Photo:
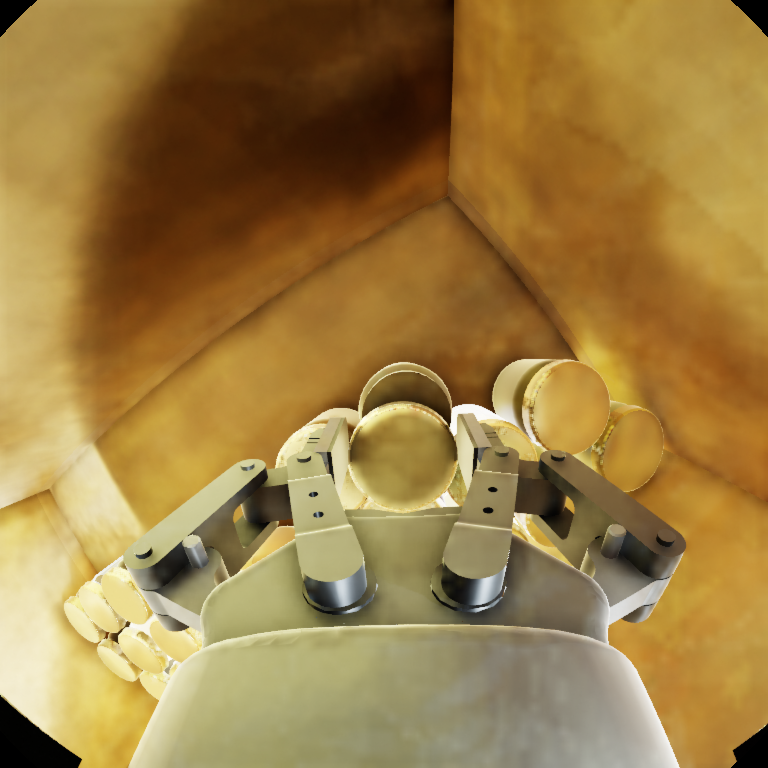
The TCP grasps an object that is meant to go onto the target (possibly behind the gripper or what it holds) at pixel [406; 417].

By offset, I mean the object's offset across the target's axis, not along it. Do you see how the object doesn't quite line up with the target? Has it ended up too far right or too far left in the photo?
It's ended up too far left.
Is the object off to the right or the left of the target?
It's off to the left.
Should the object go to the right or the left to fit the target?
It should go to the right.
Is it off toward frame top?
No
